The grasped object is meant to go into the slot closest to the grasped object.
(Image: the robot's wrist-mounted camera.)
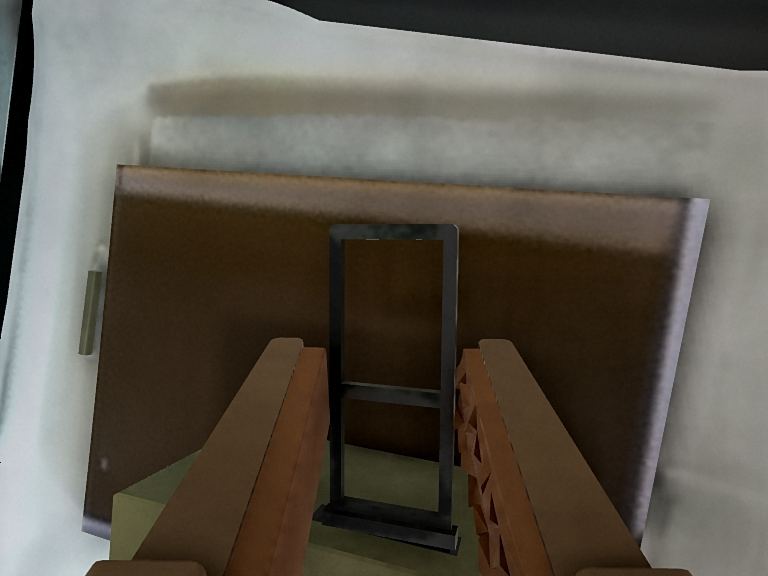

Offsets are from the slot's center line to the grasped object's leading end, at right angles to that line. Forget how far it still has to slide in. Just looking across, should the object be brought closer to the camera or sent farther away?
farther away
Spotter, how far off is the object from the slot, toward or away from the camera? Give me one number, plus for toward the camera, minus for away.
+9.5 mm
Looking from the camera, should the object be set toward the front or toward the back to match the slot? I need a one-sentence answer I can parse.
It should be set toward the back.
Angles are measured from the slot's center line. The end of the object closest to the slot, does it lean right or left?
It leans right.
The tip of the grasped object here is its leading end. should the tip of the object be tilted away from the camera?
no
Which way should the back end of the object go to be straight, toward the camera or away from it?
Away from the camera, by 3°.
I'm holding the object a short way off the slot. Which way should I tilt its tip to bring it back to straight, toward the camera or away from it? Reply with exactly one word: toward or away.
toward
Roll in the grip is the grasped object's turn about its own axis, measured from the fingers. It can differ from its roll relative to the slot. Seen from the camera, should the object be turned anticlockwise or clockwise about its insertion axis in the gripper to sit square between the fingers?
Anticlockwise
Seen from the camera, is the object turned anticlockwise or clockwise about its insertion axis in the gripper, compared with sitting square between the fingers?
Clockwise
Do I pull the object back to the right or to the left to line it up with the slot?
left
